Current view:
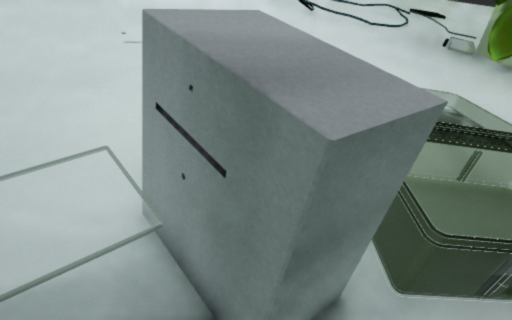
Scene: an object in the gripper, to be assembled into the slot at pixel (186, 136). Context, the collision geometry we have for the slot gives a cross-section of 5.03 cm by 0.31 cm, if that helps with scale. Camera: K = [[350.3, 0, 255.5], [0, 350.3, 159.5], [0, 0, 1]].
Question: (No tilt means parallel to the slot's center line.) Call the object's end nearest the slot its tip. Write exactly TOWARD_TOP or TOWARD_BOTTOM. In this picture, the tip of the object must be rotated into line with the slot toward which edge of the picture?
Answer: TOWARD_BOTTOM
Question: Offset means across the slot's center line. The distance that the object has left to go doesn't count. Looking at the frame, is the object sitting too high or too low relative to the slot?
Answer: Too low
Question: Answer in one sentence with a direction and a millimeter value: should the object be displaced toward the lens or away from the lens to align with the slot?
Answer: It should be displaced 9.0 mm toward the lens.
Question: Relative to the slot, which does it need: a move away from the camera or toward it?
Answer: toward
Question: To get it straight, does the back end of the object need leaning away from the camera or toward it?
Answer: Toward the camera
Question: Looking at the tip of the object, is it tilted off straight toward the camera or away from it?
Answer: Toward
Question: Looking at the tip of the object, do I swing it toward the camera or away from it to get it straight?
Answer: Away
